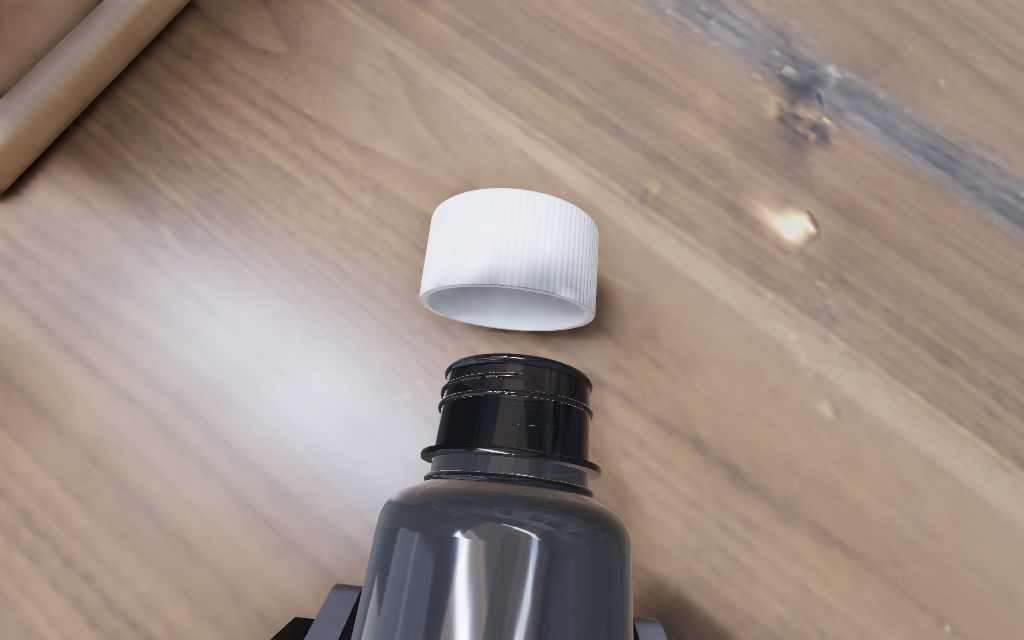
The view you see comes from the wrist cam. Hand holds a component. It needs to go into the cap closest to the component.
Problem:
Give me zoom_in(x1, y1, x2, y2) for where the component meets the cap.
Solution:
zoom_in(210, 150, 700, 640)
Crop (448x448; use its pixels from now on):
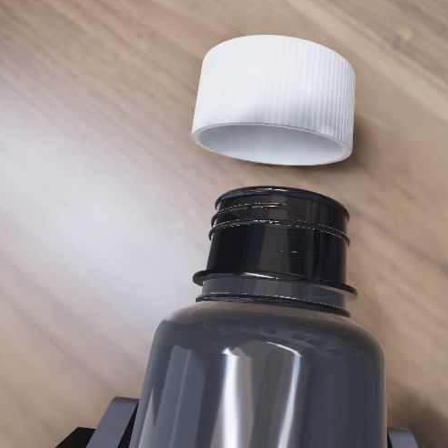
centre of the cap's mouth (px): (271, 147)
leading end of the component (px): (281, 210)
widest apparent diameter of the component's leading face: 135 px
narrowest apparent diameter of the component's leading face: 45 px
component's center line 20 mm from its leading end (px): (273, 296)
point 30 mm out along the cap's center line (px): (257, 283)
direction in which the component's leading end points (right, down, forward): [0.10, -0.88, 0.46]
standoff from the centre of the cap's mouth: 13 mm
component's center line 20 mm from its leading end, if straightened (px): (274, 296)
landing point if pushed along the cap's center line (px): (286, 157)

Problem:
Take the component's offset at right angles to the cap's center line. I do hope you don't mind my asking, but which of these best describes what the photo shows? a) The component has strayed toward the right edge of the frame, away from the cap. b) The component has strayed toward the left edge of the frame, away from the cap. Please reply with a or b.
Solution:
a

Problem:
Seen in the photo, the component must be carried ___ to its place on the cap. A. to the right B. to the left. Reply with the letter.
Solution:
B

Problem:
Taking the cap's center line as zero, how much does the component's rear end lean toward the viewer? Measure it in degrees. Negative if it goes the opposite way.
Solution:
+14

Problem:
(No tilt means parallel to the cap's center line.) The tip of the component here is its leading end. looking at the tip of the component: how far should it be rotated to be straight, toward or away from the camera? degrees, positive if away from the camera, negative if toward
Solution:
-14°

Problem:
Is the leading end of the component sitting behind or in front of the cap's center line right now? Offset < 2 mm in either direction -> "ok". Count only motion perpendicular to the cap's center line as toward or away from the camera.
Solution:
behind
